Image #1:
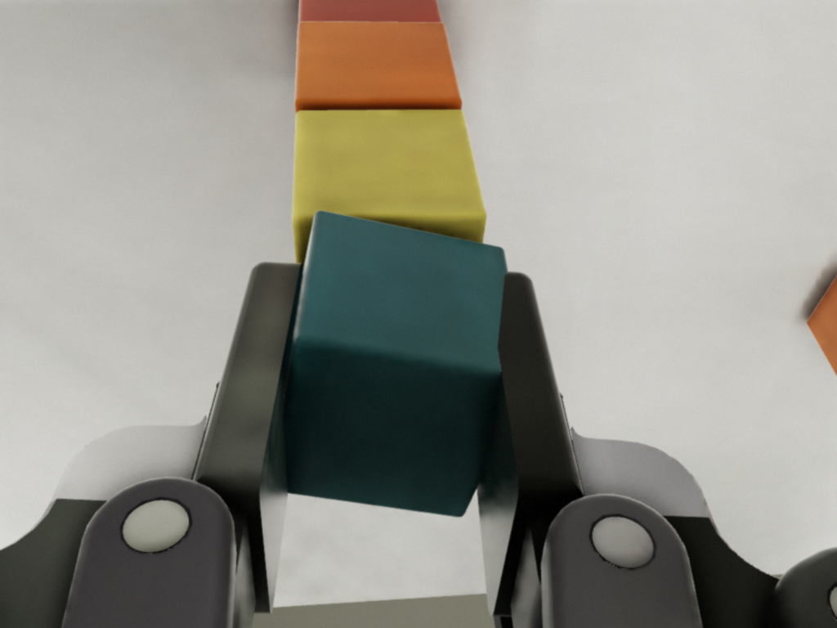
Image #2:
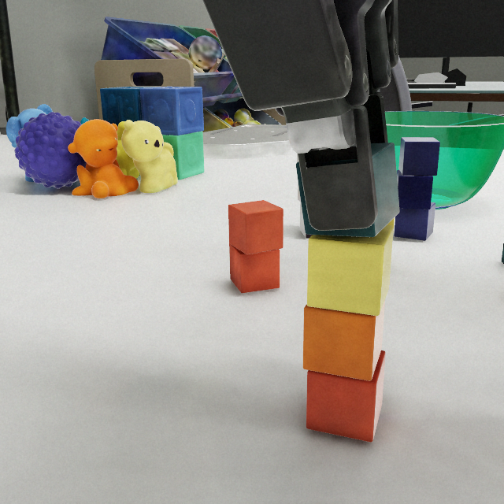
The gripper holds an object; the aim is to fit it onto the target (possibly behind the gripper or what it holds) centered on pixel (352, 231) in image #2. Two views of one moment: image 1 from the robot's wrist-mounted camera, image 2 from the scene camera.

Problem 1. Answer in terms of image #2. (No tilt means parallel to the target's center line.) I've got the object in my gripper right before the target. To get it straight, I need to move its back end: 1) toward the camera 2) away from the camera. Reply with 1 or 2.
2
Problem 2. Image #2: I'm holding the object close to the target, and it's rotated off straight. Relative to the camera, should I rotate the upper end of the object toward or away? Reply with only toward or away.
away
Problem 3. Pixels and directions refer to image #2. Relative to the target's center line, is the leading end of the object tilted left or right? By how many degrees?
Right, 8°
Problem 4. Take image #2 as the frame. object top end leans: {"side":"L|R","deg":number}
{"side":"L","deg":8}
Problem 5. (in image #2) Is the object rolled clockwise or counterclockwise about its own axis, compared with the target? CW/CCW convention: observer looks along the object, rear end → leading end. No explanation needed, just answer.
Clockwise
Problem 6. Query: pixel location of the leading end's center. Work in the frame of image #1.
(390, 301)
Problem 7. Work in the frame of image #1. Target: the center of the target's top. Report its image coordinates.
(388, 286)
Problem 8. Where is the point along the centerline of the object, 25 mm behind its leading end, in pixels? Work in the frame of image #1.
(388, 436)
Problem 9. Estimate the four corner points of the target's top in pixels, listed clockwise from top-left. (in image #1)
(290, 217), (489, 214), (470, 343), (301, 349)
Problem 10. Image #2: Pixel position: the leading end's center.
(353, 223)
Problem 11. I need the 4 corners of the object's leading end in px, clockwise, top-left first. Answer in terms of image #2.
(304, 235), (334, 211), (400, 213), (374, 238)
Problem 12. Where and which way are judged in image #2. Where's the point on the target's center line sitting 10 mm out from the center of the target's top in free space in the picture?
(353, 203)
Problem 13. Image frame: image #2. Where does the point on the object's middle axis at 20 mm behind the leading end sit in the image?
(347, 168)
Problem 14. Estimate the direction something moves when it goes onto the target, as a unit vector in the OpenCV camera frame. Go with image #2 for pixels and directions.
[0.01, 0.95, 0.32]
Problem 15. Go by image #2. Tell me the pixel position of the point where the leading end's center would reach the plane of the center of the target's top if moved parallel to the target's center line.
(352, 231)
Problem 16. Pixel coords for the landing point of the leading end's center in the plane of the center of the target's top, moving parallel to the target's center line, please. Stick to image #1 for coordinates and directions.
(389, 287)
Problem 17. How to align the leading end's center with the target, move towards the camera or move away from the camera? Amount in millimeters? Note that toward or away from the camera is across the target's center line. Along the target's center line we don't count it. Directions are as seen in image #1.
Towards, 0.2 mm
